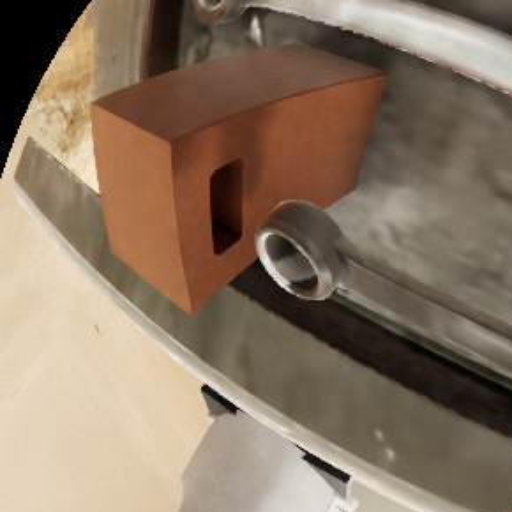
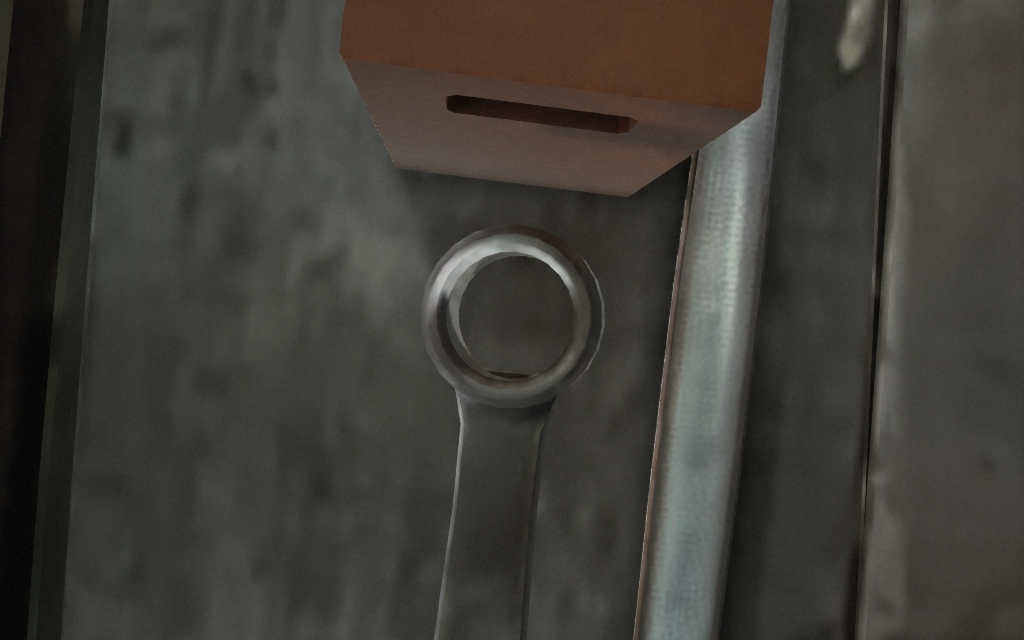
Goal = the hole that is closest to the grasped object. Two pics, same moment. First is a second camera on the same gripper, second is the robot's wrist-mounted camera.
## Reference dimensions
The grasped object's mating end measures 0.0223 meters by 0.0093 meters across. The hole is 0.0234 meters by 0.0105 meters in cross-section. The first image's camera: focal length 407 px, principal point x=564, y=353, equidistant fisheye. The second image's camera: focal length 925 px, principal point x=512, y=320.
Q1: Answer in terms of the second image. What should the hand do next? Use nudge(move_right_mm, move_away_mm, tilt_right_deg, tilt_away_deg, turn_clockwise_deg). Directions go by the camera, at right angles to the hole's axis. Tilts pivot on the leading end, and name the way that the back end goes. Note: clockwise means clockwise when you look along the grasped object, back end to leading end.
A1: nudge(0.5, 0.1, -1, 0, 12)
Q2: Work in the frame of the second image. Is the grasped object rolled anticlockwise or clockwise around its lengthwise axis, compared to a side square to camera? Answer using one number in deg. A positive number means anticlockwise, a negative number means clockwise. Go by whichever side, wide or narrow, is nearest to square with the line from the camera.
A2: +9
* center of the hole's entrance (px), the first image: x=226, y=208
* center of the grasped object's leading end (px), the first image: x=265, y=232
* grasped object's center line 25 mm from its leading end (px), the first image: x=351, y=278
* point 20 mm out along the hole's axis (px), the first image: x=283, y=240
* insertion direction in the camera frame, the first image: [-0.87, -0.45, -0.19]
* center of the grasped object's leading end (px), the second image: x=523, y=227
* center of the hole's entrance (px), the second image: x=540, y=115
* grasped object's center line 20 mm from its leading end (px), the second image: x=506, y=386
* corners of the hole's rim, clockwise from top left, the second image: x=445, y=93, x=641, y=118, x=625, y=134, x=447, y=111
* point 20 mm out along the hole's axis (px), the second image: x=521, y=275
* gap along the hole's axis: 14.1 mm
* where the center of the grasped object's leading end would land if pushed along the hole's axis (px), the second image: x=536, y=114
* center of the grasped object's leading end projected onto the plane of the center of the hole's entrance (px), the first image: x=226, y=210
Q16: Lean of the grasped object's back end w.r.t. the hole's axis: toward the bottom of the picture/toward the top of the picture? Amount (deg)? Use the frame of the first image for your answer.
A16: 1 deg up
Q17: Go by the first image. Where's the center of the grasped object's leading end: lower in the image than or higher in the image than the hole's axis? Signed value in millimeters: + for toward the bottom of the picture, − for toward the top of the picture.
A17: +0.4
